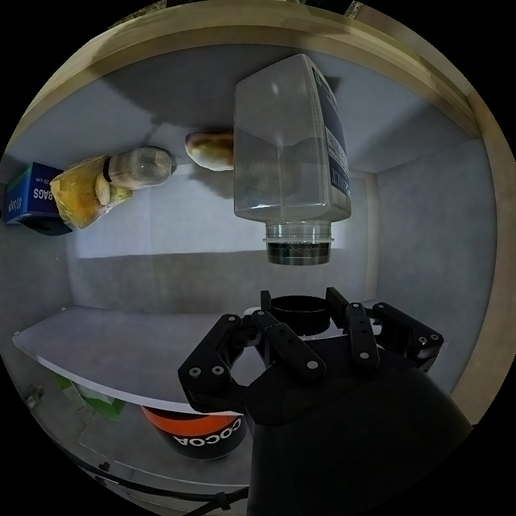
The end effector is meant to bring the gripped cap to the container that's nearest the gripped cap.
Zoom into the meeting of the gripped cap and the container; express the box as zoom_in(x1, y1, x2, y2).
zoom_in(240, 250, 350, 360)
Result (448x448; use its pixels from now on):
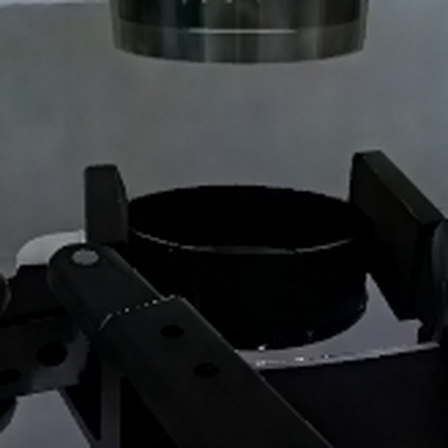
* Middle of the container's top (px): (238, 42)
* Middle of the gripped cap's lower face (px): (244, 214)
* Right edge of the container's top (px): (364, 43)
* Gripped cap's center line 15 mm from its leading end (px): (241, 281)
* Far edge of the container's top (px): (239, 26)
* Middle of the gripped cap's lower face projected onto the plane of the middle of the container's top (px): (249, 39)
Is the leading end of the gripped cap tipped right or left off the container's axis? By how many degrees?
0°
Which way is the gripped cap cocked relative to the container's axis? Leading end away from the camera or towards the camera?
Away
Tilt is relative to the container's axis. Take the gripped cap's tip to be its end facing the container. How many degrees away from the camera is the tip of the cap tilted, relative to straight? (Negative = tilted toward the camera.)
6°
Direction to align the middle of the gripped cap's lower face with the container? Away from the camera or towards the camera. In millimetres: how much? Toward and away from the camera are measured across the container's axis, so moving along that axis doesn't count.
Unclear from this view: probably between 12.0 mm towards and 4.0 mm away. A closer look or another angle would help.
